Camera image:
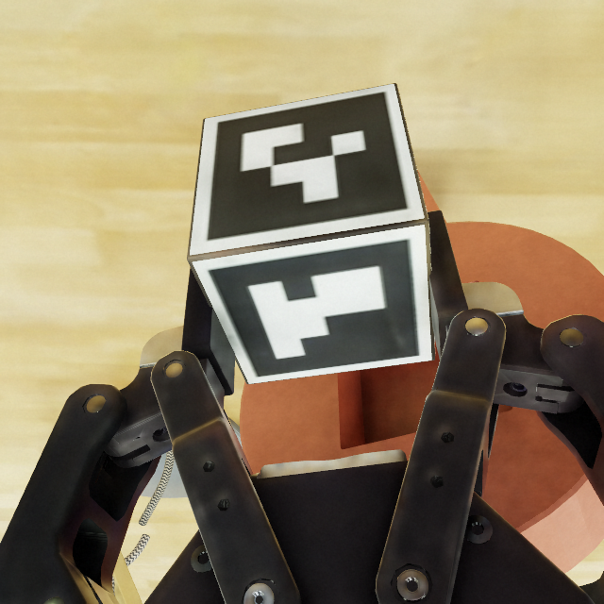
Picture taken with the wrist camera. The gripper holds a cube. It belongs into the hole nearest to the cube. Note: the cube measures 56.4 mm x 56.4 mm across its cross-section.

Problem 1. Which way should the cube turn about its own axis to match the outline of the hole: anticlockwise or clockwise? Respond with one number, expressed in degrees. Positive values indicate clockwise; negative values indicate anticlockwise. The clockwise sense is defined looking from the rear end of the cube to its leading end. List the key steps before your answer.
Across its leading end, its midline runs from (248, 312) to (421, 287)
Matched to the hole, that would run from (248, 311) to (421, 288)
So it's rolled about 1° anticlockwise
So: +1
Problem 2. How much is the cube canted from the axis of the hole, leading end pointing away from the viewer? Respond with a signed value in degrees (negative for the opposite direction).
+9
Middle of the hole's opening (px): (412, 360)
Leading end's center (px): (333, 300)
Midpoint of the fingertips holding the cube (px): (320, 245)
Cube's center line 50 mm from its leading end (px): (305, 181)
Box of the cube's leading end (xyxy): [246, 226, 436, 386]
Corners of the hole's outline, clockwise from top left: (335, 322), (478, 279), (513, 409), (340, 450)
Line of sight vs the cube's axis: 40°
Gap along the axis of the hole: 41.9 mm
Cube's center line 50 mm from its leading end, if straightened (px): (262, 183)
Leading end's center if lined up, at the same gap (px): (372, 285)
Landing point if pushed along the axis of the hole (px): (377, 373)
